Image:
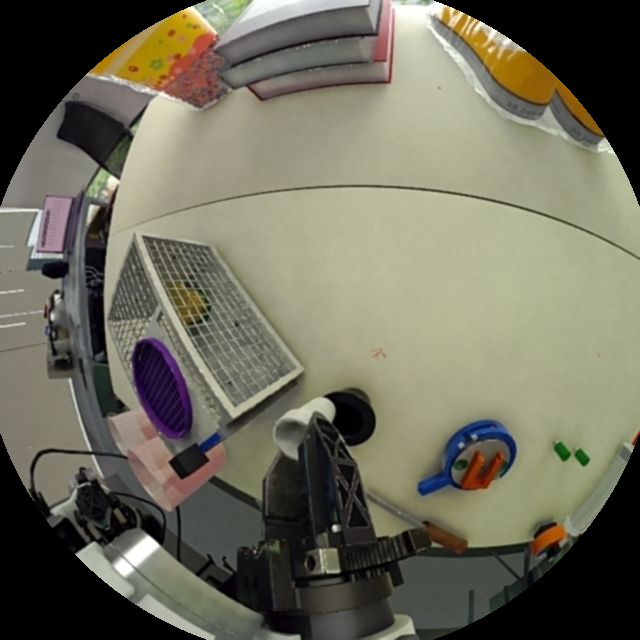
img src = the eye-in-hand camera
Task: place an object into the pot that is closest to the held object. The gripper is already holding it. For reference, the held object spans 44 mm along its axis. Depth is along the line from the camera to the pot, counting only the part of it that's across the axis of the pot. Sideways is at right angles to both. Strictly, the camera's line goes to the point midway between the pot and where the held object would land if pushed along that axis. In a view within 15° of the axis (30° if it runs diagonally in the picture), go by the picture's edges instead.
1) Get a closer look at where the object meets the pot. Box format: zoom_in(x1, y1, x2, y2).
zoom_in(260, 340, 390, 470)
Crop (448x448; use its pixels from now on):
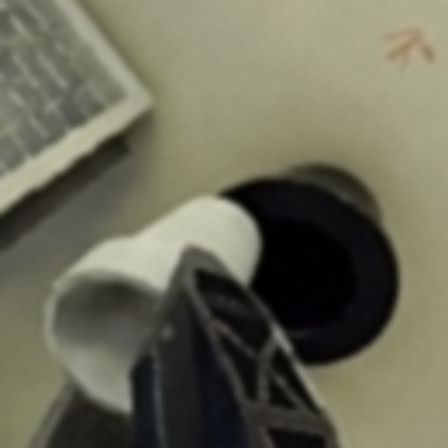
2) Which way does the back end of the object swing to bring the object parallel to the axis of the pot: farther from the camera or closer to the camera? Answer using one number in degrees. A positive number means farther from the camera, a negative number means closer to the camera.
-1
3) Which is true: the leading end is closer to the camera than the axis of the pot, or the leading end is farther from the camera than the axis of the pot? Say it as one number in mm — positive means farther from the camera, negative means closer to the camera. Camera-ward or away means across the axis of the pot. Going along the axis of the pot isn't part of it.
-3.8
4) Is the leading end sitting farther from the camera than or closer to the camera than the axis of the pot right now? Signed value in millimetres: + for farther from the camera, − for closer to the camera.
-3.8
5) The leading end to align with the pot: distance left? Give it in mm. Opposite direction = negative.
-18.2
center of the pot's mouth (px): (287, 279)
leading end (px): (216, 238)
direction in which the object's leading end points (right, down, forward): [0.36, -0.12, 0.92]
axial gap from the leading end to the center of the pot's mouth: 7.0 mm
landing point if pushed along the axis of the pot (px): (226, 224)
